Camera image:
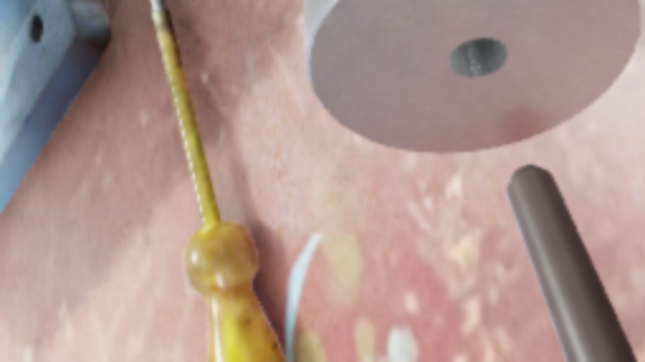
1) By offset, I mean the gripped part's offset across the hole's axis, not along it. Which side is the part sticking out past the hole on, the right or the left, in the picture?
right
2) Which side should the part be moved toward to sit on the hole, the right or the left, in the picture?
left
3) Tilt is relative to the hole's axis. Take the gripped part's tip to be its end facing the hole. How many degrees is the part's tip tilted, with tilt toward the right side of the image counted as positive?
-8°
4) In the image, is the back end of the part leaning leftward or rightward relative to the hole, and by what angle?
Rightward, 8°
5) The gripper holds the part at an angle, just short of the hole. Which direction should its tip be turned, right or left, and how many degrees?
Right, 8 degrees
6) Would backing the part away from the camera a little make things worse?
Yes
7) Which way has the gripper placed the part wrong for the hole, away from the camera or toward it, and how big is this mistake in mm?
Away from the camera, 4.3 mm.
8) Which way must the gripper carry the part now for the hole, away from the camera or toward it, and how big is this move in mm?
Toward the camera, 4.3 mm.
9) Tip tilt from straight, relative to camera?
2° away from the camera.
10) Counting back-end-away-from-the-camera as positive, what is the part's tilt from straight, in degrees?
-2 degrees
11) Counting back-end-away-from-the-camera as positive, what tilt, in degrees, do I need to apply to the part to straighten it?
2 degrees
